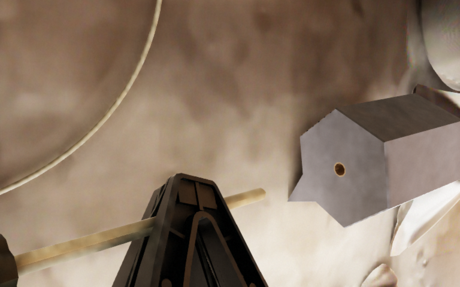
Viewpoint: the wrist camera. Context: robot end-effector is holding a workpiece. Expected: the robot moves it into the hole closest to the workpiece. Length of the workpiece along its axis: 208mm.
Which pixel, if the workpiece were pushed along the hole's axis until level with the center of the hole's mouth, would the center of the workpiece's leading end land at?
(347, 167)
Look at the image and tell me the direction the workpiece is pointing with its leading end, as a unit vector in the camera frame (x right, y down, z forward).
[0.65, -0.09, 0.75]
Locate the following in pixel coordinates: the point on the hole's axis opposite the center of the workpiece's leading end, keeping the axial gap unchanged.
(258, 194)
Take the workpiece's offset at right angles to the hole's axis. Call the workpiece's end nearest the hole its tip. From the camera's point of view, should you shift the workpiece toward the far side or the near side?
The far side
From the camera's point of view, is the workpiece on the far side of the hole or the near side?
The near side
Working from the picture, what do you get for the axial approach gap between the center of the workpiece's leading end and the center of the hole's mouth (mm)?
39.4 mm
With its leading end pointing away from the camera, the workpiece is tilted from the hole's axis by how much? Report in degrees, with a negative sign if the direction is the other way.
+15
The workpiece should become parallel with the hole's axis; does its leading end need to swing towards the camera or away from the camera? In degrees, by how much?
towards, 15°
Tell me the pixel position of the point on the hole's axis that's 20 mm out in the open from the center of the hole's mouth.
(301, 181)
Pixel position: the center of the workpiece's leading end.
(266, 192)
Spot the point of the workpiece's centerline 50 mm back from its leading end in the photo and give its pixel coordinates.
(137, 229)
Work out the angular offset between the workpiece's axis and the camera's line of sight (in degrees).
38°
